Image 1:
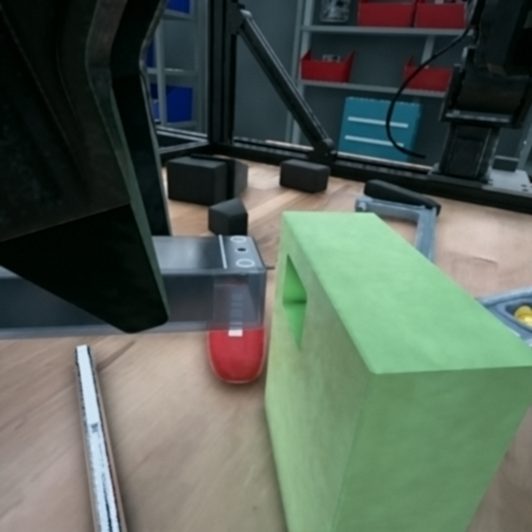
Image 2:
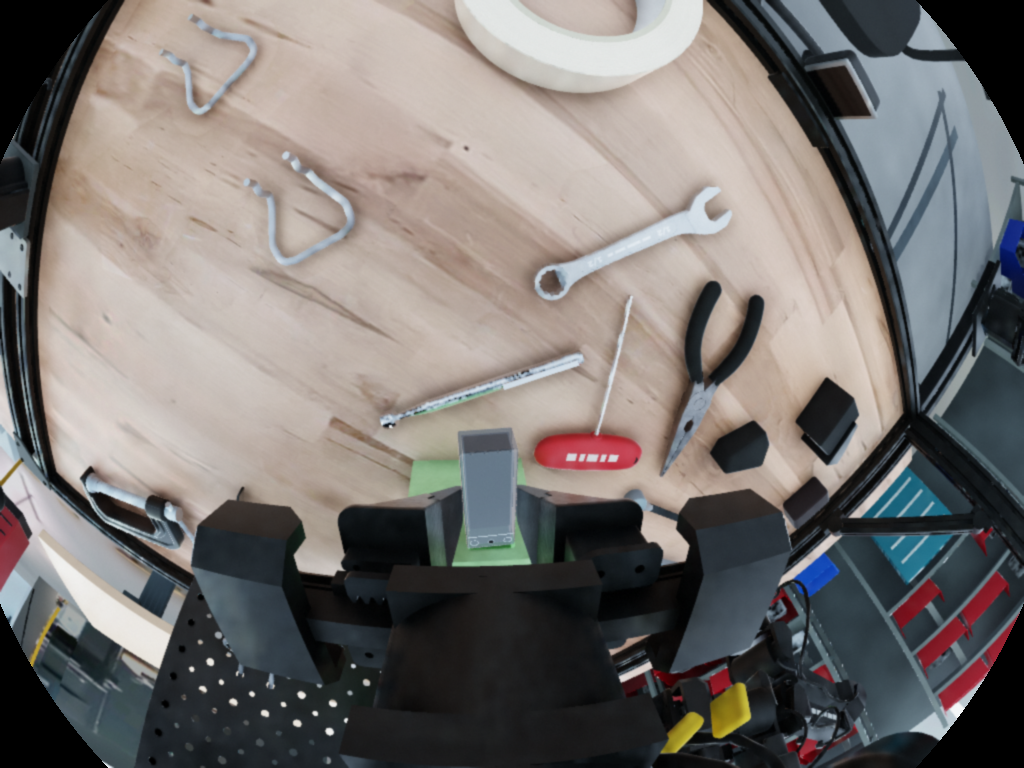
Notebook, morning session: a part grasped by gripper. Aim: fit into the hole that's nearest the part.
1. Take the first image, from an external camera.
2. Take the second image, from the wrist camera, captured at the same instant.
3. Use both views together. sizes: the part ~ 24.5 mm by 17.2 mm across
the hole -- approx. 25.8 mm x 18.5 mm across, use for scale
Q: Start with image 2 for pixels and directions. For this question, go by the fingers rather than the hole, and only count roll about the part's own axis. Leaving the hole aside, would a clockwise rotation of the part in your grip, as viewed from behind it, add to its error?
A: No
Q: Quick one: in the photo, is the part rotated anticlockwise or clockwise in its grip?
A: It's rotated anticlockwise in its grip.
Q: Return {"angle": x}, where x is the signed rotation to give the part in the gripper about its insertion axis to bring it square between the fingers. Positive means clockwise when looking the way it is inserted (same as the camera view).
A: {"angle": 5.6}
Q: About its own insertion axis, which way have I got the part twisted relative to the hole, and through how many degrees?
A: Counterclockwise, through 3.4 degrees.
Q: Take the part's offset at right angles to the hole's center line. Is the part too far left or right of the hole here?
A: left
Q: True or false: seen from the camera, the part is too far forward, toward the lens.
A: True
